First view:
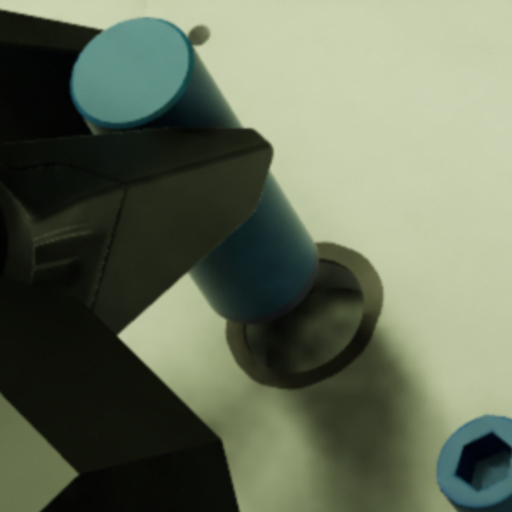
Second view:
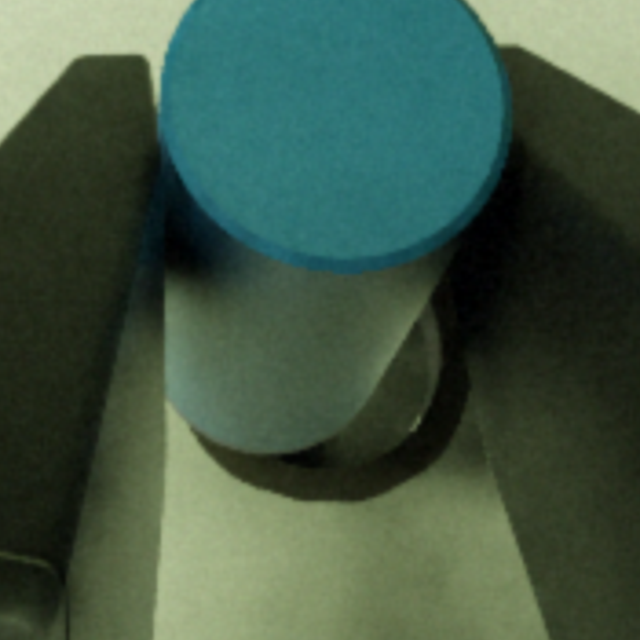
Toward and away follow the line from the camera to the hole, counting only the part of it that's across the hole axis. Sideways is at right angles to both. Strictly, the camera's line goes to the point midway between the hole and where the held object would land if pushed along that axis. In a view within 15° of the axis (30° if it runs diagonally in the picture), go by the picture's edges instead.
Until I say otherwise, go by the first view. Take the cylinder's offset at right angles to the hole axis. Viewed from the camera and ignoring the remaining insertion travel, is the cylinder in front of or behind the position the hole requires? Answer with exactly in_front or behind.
behind
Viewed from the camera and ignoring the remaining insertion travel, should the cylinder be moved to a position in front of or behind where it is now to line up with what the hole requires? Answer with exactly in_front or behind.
in_front
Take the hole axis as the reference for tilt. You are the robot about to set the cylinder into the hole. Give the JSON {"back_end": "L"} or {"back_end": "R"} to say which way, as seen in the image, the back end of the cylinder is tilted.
{"back_end": "R"}
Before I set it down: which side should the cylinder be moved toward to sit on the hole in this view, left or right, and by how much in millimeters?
Right, 0.8 millimeters
